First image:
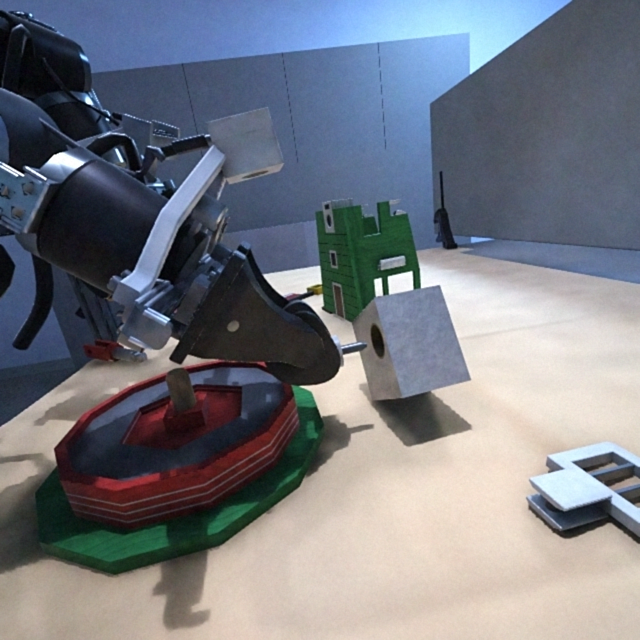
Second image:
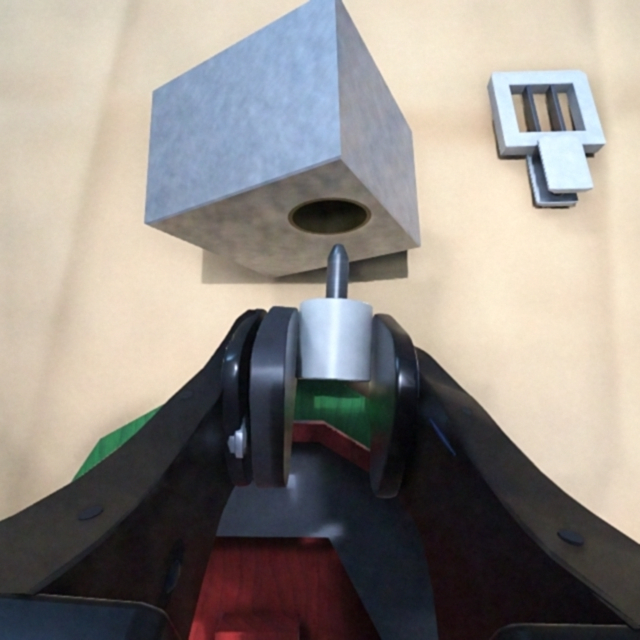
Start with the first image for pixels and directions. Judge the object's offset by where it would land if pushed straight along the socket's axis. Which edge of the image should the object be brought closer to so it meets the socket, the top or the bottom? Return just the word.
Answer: top

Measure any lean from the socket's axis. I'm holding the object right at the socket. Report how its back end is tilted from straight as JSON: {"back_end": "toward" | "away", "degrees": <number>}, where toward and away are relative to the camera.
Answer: {"back_end": "away", "degrees": 5}

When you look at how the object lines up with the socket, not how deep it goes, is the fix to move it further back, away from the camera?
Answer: Yes
